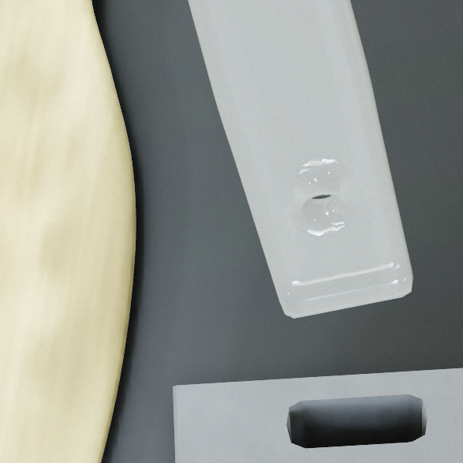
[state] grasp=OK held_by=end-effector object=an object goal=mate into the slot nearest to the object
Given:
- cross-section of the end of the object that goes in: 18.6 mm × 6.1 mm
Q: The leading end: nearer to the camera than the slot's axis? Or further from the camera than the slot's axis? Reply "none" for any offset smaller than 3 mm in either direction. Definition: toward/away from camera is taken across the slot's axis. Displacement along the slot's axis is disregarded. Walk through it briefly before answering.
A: Leading end at (348, 297), slot at (356, 421)
Gap along the axis ≈ 36.4 mm
Pushed straight in, it lands at (353, 420)
Its miss has a component of 0.5 px further from the camera
Scale that way ≈ 6.24 px/mm
Offset = 0.5 / 6.24 = 0.1 mm
Final answer: none

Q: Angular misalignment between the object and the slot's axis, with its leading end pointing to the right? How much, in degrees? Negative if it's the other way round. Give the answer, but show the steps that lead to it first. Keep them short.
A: Leading end at (348, 297)
50 mm back along its center line: (274, 30)
If it were straight, that would be at (341, 87)
The difference has a component of 65.5 px to the left
At about 8.55 px/mm, that's 65.5 / 8.55 = 7.7 mm
Its upper end leans asin(7.7 / 50) = 9° that way, so its leading end points to the right
Final answer: 9

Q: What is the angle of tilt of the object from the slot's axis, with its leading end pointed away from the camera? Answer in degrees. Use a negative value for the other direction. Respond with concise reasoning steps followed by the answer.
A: If it were straight, the object would be seen about 29° from end-on
It's seen about 41° from end-on
Its upper end leans 41 - 29 = 12° further from the camera, so its leading end points nearer to the camera
Final answer: -12

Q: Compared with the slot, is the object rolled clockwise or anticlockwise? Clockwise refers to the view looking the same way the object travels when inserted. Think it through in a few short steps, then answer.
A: Across its leading end, its midline runs from (283, 310) to (414, 283)
Matched to the slot, that would run from (283, 306) to (415, 287)
So it's rolled about 4° anticlockwise
Final answer: anticlockwise

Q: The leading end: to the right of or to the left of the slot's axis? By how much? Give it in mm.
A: 0.5 mm left

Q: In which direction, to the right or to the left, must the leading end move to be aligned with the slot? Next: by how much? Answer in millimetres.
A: 0.5 mm right

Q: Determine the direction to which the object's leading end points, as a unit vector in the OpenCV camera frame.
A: [0.23, 0.61, 0.76]

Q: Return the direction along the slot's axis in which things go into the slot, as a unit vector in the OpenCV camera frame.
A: [0.08, 0.46, 0.88]
